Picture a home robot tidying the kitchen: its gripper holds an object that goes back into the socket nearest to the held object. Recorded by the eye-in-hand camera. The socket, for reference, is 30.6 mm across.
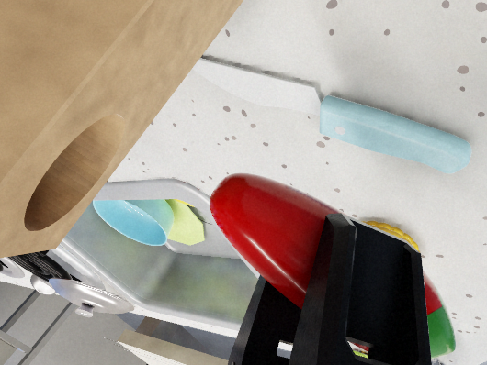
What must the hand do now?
Swing the object's tail end 7° to the near side, pivoting on its leading end. Move the object 15 mm toward the bottom of the picture and 10 mm to the near side. Then push it straight in.

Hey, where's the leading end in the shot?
[216, 186]

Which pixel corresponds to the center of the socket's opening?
[79, 172]

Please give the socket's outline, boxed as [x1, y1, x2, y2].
[24, 114, 124, 230]

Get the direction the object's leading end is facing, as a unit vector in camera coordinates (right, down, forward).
[-0.78, -0.57, -0.27]

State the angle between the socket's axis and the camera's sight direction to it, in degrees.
73°

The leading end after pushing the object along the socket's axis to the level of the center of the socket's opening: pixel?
[130, 128]
